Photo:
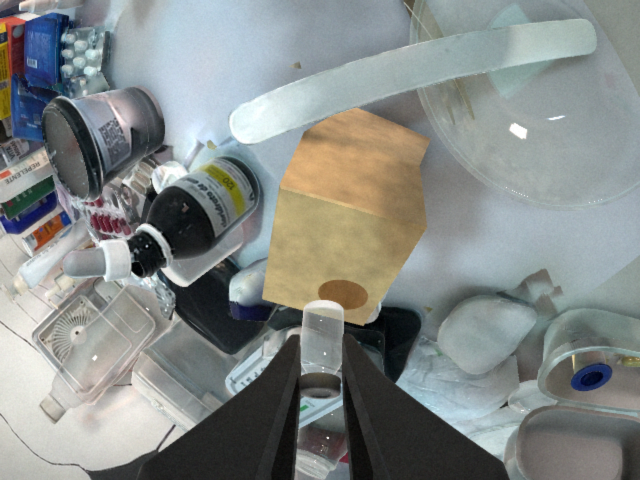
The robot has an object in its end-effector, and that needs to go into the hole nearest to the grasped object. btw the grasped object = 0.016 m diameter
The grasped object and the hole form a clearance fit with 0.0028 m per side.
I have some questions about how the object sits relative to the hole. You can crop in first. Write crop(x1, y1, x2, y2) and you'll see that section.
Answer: crop(200, 220, 400, 420)
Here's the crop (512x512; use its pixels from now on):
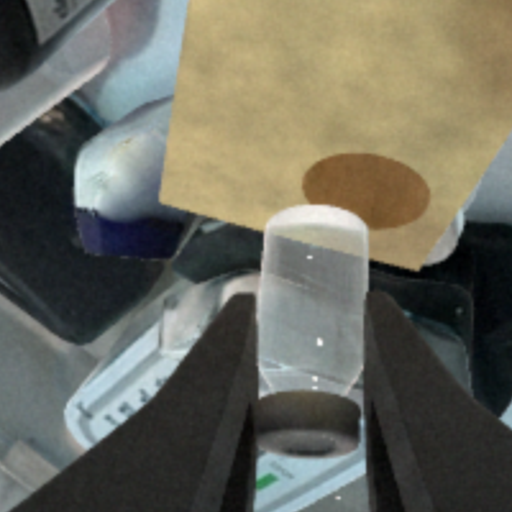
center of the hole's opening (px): (365, 193)
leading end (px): (316, 233)
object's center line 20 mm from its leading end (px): (311, 351)
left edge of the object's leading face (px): (265, 229)
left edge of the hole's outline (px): (302, 182)
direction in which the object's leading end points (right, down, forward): [0.05, -0.71, 0.71]
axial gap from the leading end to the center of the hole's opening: 11.9 mm
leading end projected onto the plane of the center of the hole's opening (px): (328, 173)

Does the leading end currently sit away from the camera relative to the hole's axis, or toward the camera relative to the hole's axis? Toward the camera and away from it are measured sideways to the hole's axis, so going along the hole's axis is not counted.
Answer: toward

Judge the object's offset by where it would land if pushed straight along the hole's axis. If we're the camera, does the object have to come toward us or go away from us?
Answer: away from us

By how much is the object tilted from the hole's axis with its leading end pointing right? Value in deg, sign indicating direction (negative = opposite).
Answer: -6.8
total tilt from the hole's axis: 6.8 degrees
